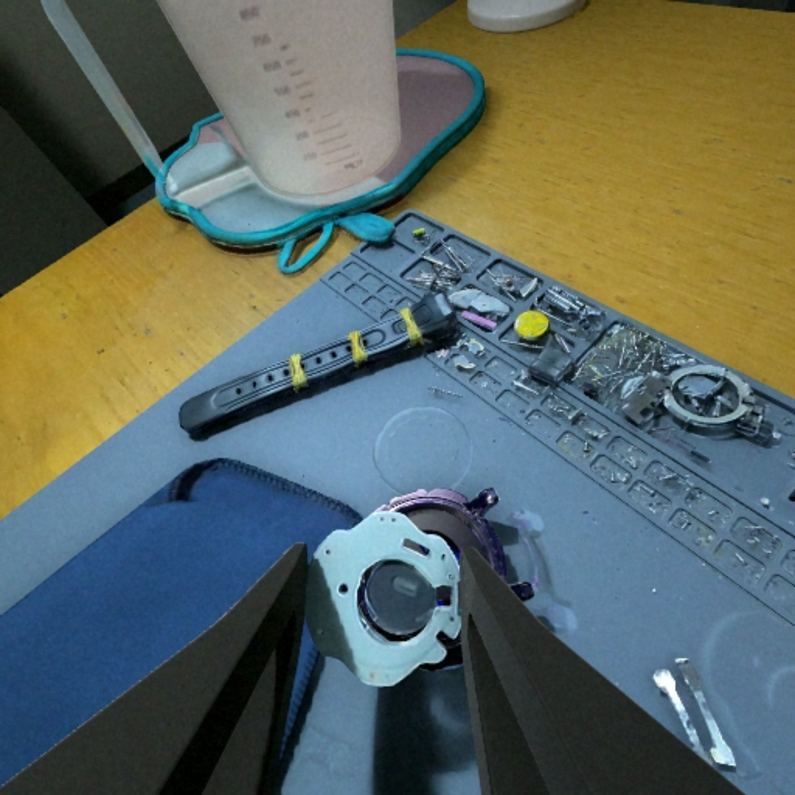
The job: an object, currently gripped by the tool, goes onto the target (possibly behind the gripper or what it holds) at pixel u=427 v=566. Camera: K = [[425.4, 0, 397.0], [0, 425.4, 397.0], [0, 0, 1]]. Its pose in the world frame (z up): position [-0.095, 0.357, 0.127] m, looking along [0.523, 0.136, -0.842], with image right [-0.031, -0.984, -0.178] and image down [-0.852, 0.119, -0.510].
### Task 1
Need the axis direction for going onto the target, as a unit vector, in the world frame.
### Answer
[0.00, 0.00, -1.00]

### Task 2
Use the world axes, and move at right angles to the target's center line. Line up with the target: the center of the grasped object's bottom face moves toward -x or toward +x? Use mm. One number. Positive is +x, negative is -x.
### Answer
11.2

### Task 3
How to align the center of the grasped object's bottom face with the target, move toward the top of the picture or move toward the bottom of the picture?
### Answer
Up

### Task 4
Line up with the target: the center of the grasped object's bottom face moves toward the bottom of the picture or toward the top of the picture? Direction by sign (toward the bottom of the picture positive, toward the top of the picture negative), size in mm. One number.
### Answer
-11.4

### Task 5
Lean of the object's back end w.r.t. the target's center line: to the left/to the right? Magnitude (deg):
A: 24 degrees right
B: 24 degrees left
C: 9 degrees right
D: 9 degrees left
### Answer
C

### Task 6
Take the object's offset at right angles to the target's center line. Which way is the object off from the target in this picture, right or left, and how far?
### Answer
Left, 7.4 mm

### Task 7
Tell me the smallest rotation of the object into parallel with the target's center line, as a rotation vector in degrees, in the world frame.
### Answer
[-9, 15, 0]

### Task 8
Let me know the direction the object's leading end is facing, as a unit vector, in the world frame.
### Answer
[0.25, 0.15, -0.96]

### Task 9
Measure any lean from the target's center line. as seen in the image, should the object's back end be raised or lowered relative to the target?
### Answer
it should be raised.
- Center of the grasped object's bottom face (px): (384, 592)
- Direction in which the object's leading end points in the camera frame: [0.01, 0.29, 0.96]

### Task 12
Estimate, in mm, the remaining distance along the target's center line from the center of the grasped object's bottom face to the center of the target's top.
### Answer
Can't tell exactly when looking along the axis: probably 29 to 45 mm. A side view would settle it.
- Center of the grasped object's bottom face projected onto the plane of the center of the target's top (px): (405, 605)
